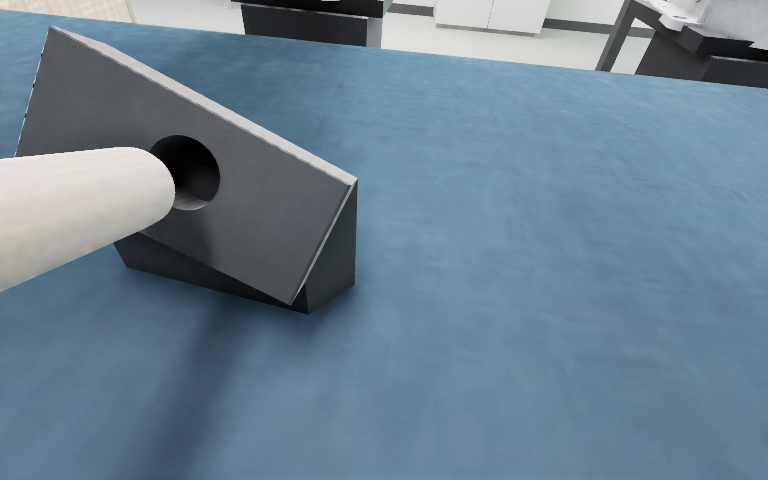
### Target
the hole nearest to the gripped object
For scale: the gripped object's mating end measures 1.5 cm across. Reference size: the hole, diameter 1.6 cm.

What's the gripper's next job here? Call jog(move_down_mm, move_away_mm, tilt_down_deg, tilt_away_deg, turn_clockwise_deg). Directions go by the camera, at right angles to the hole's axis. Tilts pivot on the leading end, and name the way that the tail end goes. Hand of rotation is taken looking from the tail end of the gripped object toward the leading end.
jog(-1.0, -3.1, -2, -1, 0)
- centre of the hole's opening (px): (182, 173)
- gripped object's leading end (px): (143, 185)
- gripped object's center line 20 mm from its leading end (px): (51, 205)
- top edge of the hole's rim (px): (171, 135)
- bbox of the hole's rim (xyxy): [145, 135, 219, 209]
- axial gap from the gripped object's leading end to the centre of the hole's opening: 9.0 mm
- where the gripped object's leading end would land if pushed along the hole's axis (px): (170, 180)
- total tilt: 2°
